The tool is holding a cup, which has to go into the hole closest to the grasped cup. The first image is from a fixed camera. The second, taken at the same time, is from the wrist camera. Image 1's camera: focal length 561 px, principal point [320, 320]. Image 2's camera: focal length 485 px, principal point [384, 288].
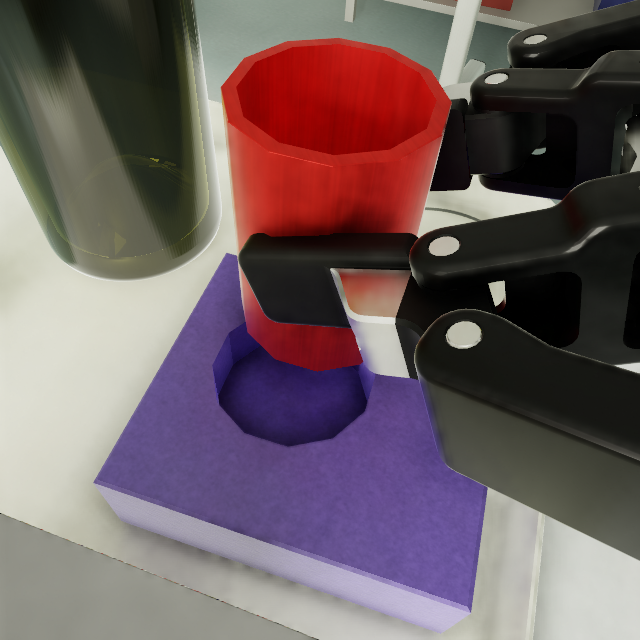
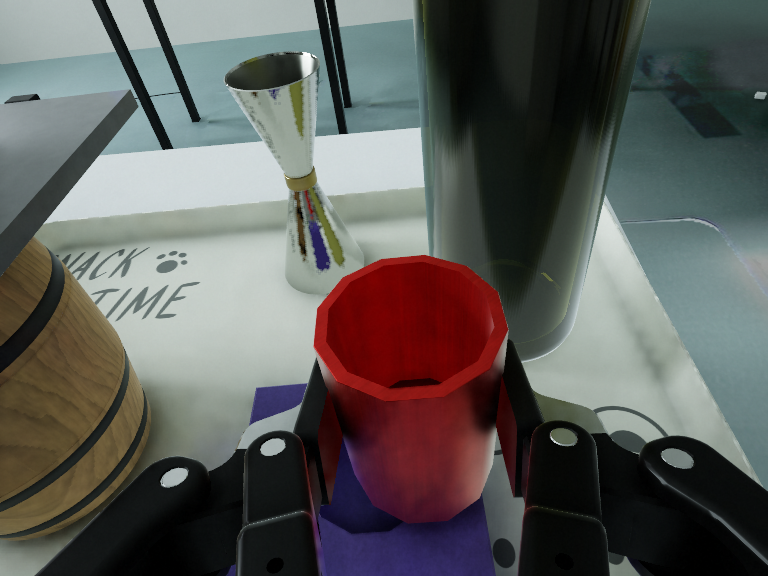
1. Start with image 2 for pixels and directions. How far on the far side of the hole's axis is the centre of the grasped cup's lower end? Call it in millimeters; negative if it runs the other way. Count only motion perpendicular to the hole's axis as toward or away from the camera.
-4.4
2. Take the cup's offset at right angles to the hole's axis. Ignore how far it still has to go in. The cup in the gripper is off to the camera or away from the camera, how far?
To the camera, 4.4 mm.
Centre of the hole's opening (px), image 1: [293, 370]
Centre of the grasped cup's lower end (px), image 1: [320, 305]
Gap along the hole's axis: 8.8 mm
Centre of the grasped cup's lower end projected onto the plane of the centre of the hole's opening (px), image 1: [319, 323]
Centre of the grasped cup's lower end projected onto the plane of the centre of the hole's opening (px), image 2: [423, 464]
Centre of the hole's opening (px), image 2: [370, 463]
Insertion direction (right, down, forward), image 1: [-0.05, 0.60, 0.80]
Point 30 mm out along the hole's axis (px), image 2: [357, 418]
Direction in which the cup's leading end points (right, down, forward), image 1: [-0.05, 0.61, 0.79]
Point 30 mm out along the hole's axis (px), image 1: [295, 304]
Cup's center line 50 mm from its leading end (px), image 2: [412, 359]
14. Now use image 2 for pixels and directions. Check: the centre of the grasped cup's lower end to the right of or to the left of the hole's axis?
Right
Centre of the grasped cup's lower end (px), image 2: [421, 452]
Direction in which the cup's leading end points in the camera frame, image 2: [0.10, 0.71, 0.70]
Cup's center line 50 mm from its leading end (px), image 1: [331, 161]
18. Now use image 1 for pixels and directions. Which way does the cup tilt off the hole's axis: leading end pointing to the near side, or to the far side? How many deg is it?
Near side, 1 degree
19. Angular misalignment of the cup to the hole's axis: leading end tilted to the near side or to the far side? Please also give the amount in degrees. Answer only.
Near side, 1 degree
